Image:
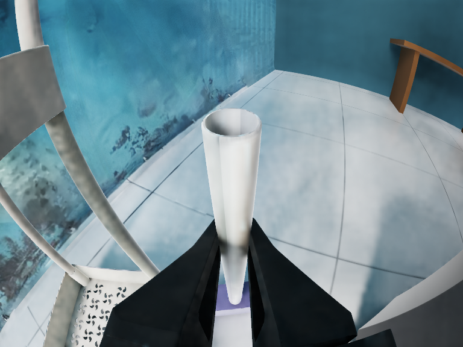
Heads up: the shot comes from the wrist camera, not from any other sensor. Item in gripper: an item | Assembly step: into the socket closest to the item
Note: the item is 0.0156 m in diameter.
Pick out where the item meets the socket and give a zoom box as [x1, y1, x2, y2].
[170, 247, 270, 347]
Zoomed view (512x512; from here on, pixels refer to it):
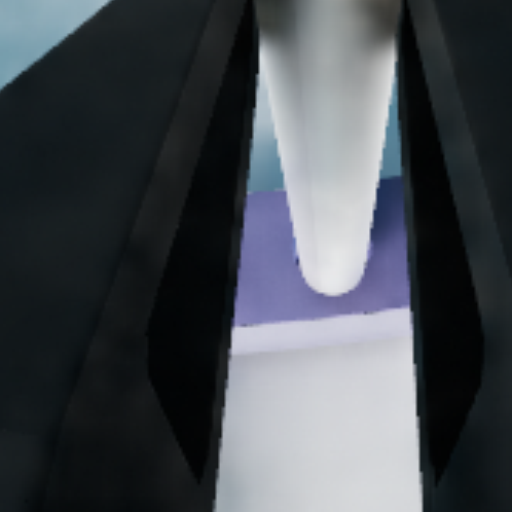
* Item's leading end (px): (332, 265)
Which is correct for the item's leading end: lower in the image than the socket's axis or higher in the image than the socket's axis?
Lower
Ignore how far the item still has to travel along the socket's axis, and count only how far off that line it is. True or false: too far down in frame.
True
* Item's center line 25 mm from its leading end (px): (332, 248)
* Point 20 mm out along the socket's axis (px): (331, 226)
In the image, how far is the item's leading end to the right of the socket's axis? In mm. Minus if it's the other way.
0
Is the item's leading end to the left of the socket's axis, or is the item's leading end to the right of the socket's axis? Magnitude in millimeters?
0 mm
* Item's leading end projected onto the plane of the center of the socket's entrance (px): (332, 266)
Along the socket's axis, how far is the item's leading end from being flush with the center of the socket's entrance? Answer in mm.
Unclear when looking along the axis: about 0 to 19 mm. A side view would settle it.
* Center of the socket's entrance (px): (331, 246)
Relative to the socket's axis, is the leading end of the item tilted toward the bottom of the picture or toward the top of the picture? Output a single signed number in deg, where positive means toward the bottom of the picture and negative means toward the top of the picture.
-4
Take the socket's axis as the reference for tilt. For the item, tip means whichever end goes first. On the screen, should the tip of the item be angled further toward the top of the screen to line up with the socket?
No
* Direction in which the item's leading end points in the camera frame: [0.02, 0.70, 0.71]
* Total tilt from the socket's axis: 4 degrees
